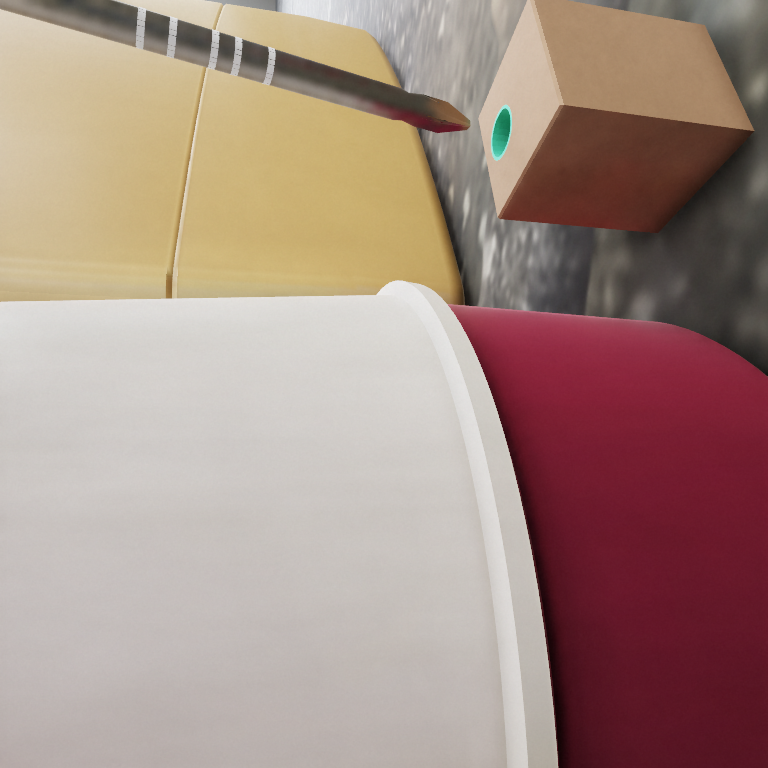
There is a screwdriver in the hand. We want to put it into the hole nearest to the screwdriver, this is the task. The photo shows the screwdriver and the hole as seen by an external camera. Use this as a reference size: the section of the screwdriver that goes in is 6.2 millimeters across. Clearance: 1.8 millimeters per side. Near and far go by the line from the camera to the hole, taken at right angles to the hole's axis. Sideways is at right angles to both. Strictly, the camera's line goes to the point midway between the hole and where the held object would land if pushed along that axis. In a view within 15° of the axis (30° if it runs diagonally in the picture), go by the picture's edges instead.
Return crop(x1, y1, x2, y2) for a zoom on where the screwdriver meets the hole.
crop(370, 40, 540, 210)
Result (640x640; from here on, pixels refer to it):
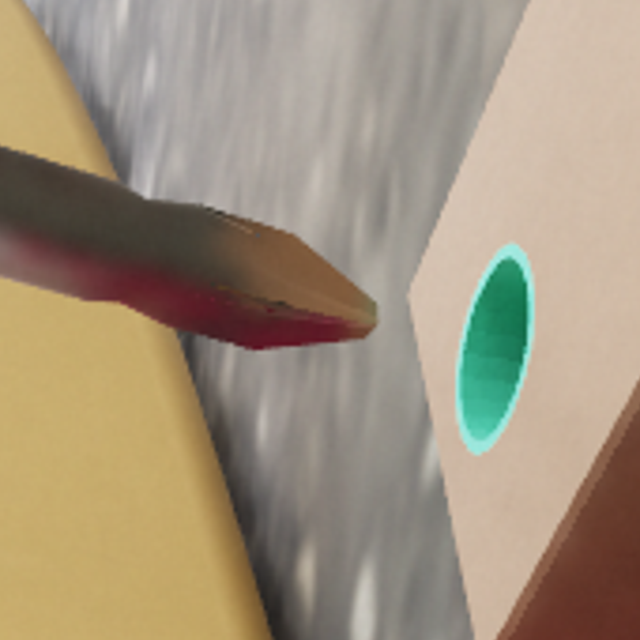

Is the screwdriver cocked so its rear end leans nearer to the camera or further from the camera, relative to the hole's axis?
Nearer

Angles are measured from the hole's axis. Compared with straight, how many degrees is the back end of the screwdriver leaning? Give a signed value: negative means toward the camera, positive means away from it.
-10°

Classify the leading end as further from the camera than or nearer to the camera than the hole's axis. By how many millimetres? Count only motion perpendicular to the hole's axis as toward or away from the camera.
0.8 mm further

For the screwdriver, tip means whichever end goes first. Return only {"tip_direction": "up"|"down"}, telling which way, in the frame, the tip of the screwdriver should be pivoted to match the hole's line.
{"tip_direction": "up"}

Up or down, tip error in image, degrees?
Down 7°

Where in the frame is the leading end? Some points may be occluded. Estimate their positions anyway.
(378, 323)

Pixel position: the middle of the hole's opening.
(493, 350)

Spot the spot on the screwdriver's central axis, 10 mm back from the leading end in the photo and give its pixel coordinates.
(227, 279)

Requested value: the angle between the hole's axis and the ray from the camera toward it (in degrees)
69

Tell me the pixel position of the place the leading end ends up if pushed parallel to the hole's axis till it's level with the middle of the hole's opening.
(490, 337)

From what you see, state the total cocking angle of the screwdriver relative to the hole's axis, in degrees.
12
